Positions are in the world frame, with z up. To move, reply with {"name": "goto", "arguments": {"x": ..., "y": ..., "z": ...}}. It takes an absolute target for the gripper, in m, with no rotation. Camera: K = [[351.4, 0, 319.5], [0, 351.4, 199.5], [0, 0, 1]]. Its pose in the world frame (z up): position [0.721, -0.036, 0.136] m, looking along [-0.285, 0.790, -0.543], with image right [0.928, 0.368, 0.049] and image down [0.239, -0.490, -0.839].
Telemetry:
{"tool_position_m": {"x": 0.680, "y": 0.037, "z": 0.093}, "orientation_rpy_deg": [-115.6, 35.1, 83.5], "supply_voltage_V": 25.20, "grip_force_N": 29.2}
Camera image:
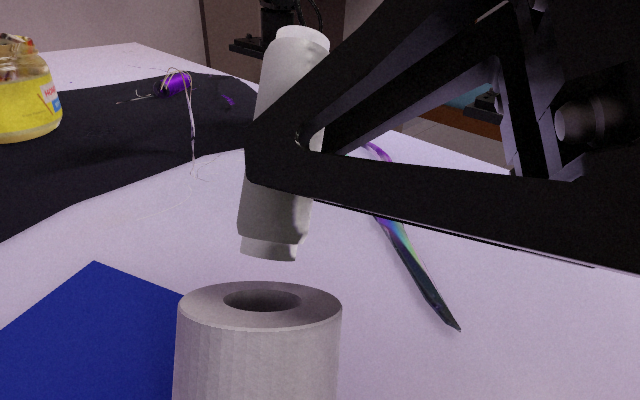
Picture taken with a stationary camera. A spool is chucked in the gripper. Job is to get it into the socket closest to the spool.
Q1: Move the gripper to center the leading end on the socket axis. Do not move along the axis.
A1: {"name": "goto", "arguments": {"x": 0.679, "y": 0.037, "z": 0.093}}

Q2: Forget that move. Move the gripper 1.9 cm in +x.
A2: {"name": "goto", "arguments": {"x": 0.699, "y": 0.037, "z": 0.093}}
